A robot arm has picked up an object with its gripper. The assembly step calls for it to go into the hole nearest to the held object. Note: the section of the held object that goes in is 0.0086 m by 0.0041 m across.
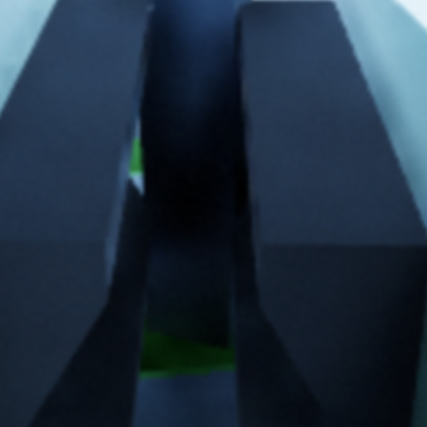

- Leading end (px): (197, 332)
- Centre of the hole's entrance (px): (203, 336)
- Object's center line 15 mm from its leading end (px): (199, 172)
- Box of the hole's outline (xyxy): [116, 303, 295, 373]
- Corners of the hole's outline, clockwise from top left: (116, 316), (268, 303), (295, 358), (131, 373)
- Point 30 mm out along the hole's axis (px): (207, 4)
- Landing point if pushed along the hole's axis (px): (197, 339)
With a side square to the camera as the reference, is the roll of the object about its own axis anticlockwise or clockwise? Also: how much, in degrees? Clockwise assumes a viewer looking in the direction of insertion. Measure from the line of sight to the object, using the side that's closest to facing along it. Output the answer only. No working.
26.5° clockwise
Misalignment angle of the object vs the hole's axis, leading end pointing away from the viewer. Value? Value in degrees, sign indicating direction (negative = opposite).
-4.7
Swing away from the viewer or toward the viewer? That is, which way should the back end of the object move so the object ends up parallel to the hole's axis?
Toward
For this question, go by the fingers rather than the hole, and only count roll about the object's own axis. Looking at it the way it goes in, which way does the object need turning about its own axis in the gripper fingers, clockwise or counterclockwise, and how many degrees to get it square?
26.3° counterclockwise
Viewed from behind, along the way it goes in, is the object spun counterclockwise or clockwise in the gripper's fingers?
clockwise
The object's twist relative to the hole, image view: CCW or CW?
CW
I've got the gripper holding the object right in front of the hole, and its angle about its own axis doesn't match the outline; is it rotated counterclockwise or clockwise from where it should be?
It's rotated 37.4° clockwise from where it should be.
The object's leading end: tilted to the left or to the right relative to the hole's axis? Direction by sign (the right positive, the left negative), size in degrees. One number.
-0.2
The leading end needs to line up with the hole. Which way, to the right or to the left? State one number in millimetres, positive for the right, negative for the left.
1
